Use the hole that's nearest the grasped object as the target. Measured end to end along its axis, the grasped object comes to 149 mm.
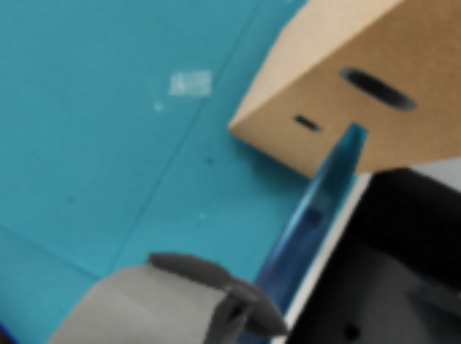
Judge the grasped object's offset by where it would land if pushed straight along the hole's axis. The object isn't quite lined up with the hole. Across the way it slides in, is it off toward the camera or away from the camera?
away
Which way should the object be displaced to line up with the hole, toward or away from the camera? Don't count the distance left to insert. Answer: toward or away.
toward
